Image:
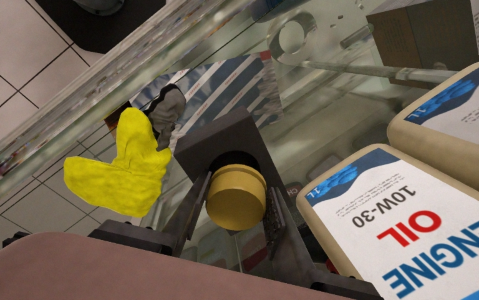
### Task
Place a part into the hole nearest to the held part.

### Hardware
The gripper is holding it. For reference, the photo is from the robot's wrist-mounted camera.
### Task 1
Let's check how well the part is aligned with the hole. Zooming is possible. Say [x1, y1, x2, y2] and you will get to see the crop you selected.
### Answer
[180, 130, 300, 250]
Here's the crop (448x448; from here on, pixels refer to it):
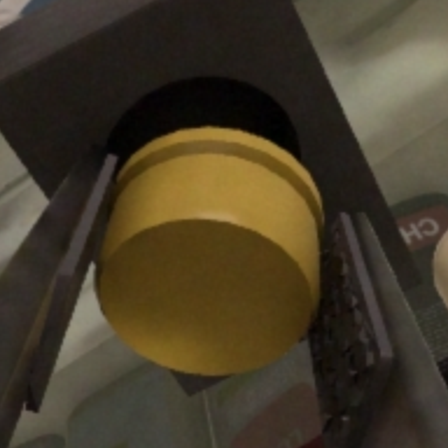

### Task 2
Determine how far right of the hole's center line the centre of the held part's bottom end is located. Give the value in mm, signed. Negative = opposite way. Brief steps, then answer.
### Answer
Leading end at [215, 216], hole at [202, 168]
Gap along the axis ≈ 20.0 mm
Pushed straight in, it lands at [203, 169]
Its miss has a component of 0.1 px right
Scale that way ≈ 4.24 px/mm
Offset = 0.1 / 4.24 = 0.0 mm
Answer: 0.0

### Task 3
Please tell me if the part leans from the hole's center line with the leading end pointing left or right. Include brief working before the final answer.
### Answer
Leading end at [215, 216]
20 mm back along its center line: [207, 283]
If it were straight, that would be at [231, 275]
The difference has a component of 25.6 px left
At about 5.22 px/mm, that's 25.6 / 5.22 = 4.9 mm
Its back end leans asin(4.9 / 20) = 14° that way, so its leading end points right
Answer: right
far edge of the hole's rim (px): [223, 247]
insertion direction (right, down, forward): [-0.16, -0.40, 0.90]
